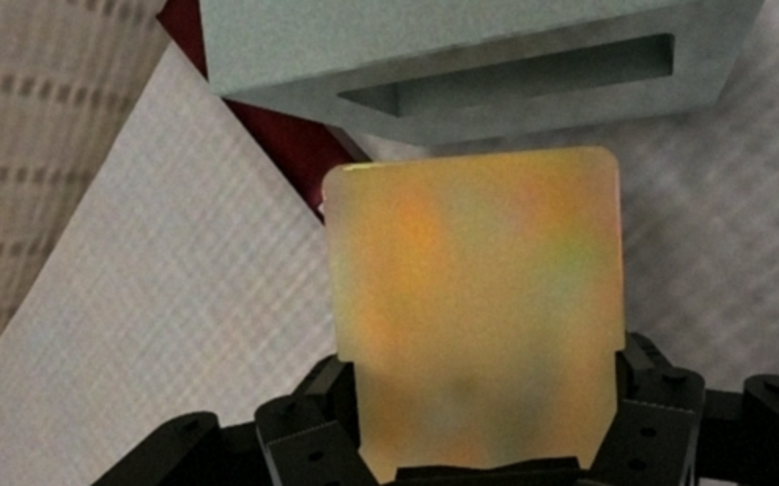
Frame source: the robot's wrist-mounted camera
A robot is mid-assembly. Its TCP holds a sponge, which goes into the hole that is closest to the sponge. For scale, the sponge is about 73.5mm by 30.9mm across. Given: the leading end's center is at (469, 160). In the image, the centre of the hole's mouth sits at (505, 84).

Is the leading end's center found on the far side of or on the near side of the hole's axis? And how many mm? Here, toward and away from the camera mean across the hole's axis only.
far side, 9.1 mm
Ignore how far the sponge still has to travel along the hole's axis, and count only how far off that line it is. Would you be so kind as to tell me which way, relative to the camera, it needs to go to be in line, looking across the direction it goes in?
Toward the camera
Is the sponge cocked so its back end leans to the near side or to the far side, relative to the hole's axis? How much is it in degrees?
far side, 1°
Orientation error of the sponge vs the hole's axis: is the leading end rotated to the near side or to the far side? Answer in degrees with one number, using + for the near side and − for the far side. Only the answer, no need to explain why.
1
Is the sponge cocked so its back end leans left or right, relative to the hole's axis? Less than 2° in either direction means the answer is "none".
none
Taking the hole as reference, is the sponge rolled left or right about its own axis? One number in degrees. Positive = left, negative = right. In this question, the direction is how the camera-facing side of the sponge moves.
-16
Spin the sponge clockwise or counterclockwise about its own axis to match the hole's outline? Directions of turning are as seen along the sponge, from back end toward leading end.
counterclockwise
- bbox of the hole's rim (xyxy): [330, 30, 675, 118]
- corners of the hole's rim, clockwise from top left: (330, 94), (675, 30), (672, 75), (399, 118)
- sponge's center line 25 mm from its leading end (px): (475, 252)
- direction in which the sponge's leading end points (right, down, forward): [-0.07, -0.99, -0.11]
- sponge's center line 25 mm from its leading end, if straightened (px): (476, 252)
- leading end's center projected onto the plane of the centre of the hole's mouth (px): (465, 96)
